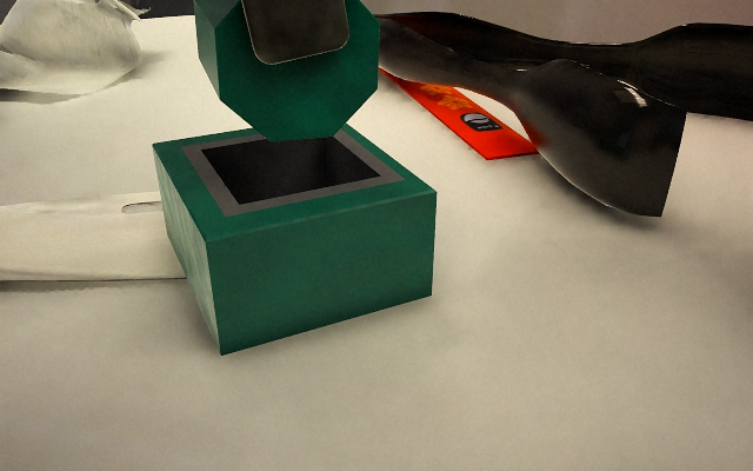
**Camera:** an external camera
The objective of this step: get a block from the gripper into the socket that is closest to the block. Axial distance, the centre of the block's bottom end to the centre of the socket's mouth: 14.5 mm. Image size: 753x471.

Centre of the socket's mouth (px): (287, 162)
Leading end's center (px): (284, 114)
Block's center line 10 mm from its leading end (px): (283, 77)
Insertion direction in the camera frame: [0.00, 0.87, 0.49]
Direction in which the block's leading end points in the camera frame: [-0.04, 0.87, 0.49]
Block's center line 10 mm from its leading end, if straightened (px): (281, 77)
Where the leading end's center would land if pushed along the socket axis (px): (287, 163)

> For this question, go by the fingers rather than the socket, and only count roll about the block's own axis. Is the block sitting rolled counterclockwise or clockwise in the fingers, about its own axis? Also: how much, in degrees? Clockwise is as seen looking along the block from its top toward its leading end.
5 deg counterclockwise

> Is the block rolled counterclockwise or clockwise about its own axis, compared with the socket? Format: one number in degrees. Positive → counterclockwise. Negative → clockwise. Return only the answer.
-6

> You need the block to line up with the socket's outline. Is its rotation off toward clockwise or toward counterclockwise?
It's off toward clockwise.

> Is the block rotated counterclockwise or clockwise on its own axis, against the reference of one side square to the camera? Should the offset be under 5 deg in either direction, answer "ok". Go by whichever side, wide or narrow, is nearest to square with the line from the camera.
Counterclockwise
